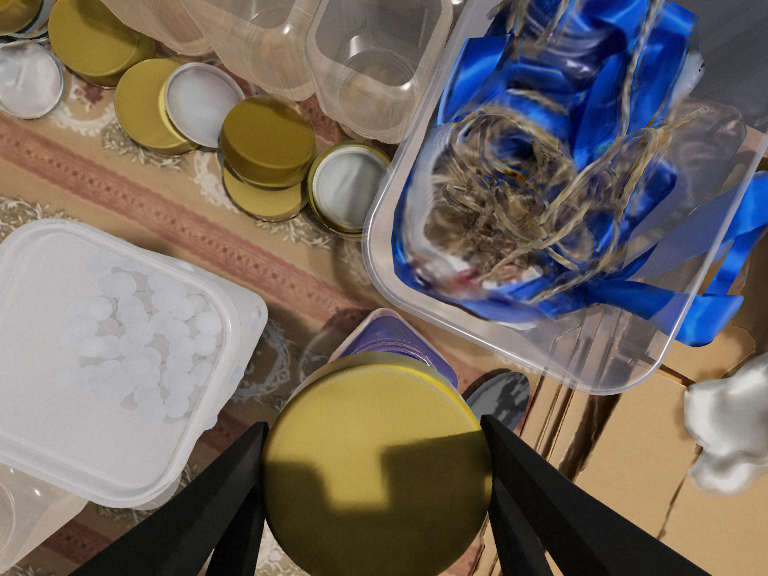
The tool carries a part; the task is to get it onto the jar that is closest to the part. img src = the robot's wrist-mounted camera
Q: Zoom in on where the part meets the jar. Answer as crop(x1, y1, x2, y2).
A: crop(80, 136, 520, 576)
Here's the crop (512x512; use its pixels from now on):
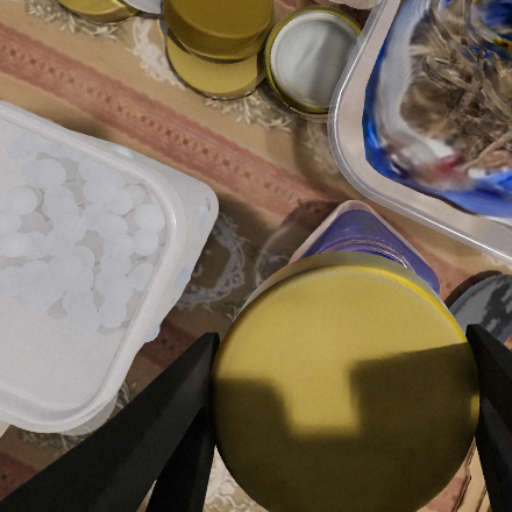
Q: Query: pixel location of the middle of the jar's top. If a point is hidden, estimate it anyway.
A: (361, 307)
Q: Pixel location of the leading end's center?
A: (344, 367)
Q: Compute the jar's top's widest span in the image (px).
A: 126
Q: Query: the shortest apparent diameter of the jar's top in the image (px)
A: 122
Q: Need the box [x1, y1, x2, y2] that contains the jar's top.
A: [298, 245, 423, 369]
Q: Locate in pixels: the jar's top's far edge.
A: (366, 369)
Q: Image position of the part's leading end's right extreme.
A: (462, 357)
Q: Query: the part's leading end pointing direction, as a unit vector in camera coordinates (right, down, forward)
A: [-0.02, -0.04, 1.00]
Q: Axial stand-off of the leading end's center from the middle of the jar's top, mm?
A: 78.3 mm
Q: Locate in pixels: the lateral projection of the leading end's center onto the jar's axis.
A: (374, 409)
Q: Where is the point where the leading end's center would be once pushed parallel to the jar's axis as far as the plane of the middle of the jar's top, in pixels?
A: (343, 283)
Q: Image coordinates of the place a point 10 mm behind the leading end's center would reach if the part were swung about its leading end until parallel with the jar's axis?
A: (344, 388)
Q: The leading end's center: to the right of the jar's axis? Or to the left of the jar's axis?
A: left
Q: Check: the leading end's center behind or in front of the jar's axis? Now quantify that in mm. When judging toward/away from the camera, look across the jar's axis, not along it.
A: 10.8 mm in front
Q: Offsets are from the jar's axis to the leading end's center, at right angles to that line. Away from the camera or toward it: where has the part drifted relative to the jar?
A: Toward it
